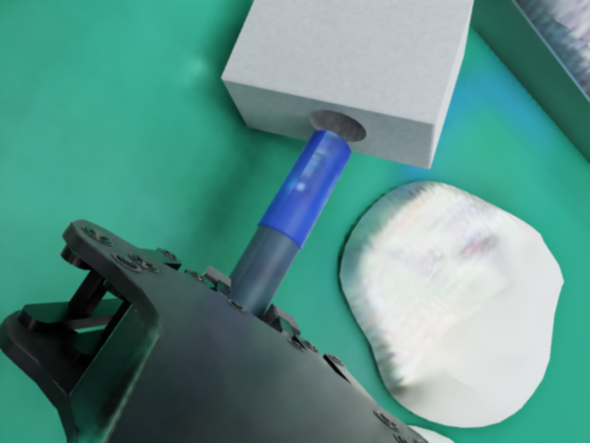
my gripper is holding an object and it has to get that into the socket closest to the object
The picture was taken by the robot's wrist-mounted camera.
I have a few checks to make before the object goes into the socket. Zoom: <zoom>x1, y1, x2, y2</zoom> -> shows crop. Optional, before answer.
<zoom>250, 60, 510, 320</zoom>
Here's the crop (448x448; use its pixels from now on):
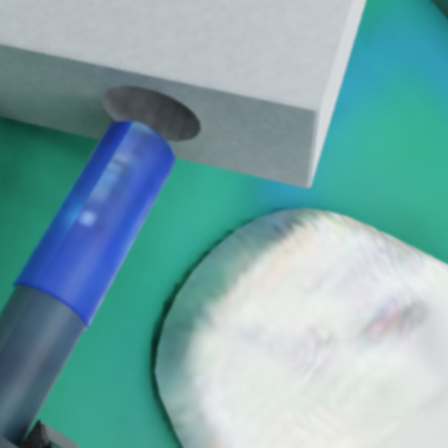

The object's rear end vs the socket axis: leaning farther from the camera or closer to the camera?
closer

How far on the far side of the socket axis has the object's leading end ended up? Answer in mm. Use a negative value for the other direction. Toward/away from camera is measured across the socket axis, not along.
0.0

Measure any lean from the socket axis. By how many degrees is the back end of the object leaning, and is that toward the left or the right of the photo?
9.1°, toward the left.

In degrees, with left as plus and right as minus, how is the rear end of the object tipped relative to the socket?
+9.1°

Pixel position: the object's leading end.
(143, 142)

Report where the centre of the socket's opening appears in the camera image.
(150, 114)

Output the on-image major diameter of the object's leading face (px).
76 px

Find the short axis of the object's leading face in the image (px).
36 px

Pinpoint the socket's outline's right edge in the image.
(200, 132)

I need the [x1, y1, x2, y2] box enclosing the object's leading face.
[109, 116, 177, 166]

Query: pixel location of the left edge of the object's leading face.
(109, 124)

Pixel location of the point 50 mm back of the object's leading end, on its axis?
(30, 340)

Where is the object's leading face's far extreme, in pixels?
(136, 158)

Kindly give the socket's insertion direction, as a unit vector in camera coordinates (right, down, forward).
[0.33, -0.91, 0.25]

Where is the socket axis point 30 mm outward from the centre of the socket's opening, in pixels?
(106, 240)

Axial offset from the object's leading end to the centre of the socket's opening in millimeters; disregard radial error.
6.6 mm

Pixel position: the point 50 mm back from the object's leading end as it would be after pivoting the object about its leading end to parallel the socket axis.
(66, 360)

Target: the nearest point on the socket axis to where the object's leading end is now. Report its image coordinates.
(141, 141)

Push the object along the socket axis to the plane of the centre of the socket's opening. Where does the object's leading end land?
(152, 115)
